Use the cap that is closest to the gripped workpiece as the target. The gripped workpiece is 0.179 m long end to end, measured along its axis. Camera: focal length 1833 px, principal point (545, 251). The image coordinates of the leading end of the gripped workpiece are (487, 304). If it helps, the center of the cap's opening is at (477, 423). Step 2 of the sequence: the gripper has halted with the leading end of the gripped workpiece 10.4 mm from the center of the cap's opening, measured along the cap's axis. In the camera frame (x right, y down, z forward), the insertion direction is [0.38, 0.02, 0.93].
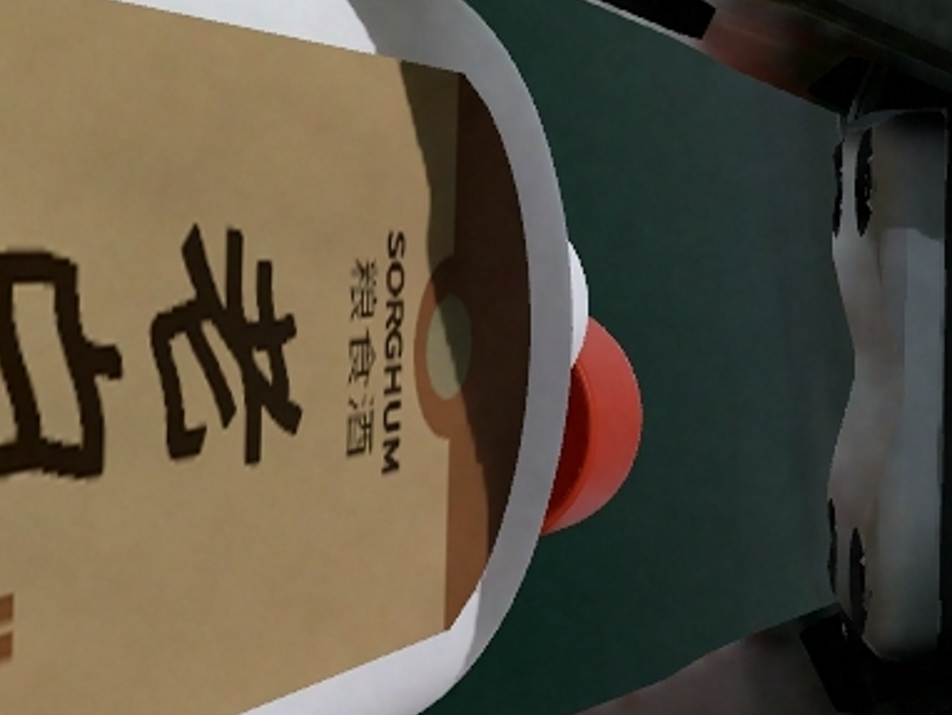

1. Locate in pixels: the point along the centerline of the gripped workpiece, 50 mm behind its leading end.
(263, 323)

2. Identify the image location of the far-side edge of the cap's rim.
(373, 431)

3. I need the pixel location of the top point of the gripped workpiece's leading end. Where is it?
(476, 196)

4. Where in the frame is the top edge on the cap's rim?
(466, 307)

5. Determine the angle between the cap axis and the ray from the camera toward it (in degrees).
25°

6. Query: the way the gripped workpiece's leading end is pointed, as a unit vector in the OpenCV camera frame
[0.34, 0.00, 0.94]

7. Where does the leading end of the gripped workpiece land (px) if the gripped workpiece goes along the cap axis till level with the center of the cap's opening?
(524, 304)

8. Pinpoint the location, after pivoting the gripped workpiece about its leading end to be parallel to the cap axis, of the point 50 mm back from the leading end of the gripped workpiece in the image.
(243, 309)

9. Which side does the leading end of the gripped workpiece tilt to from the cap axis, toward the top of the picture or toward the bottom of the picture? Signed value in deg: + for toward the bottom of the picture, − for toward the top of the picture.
-2

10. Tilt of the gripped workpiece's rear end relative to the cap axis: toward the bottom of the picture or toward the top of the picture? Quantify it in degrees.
down, 2°

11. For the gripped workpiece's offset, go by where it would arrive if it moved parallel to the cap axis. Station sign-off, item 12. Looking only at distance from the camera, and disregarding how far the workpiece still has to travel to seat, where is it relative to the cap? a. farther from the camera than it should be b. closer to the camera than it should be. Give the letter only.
b

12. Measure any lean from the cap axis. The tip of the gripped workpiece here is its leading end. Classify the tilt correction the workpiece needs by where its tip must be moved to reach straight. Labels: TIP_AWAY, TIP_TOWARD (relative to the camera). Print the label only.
TIP_TOWARD
